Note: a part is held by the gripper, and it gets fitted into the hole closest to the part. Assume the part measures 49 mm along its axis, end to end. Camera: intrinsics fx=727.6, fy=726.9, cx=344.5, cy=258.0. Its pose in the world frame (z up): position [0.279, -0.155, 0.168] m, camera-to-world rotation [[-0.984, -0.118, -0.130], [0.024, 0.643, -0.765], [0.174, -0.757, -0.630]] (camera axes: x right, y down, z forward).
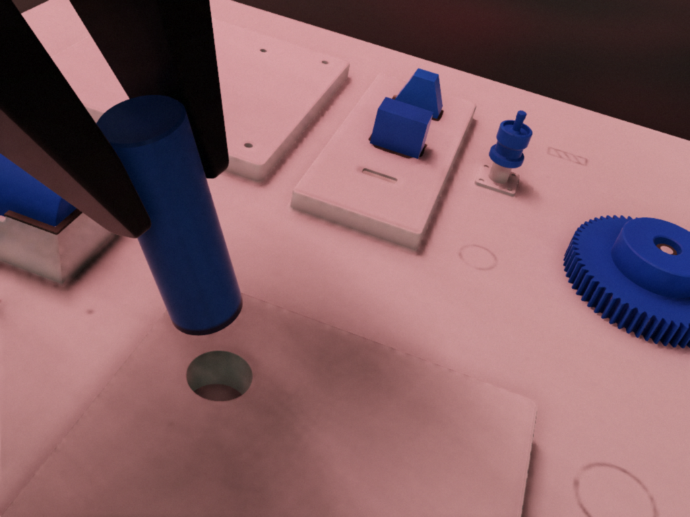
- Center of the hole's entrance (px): (219, 374)
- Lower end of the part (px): (207, 308)
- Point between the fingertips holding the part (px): (175, 197)
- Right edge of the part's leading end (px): (243, 304)
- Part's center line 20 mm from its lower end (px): (183, 242)
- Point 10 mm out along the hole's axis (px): (222, 348)
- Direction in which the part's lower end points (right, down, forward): [0.10, 0.72, 0.69]
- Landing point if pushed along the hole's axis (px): (199, 403)
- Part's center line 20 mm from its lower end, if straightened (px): (212, 238)
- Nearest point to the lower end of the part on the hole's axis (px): (229, 281)
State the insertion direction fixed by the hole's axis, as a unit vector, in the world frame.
[0.00, 0.00, -1.00]
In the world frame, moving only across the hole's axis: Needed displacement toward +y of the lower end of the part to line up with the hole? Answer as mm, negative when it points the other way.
-9.8
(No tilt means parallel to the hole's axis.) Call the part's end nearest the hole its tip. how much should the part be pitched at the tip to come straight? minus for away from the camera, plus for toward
+3°
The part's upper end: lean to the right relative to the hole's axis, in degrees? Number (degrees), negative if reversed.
-16
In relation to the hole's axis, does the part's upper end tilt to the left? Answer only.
Yes
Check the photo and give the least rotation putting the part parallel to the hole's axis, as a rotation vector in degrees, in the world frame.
[4, -16, 0]
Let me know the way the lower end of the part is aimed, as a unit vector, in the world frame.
[-0.28, -0.07, -0.96]
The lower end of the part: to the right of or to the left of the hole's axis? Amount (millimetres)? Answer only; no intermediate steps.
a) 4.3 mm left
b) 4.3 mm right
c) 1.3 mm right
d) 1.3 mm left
a
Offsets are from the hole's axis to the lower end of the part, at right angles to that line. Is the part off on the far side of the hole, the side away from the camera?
No
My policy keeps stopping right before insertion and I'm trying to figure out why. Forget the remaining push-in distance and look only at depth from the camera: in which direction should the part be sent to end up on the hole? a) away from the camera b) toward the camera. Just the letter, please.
a
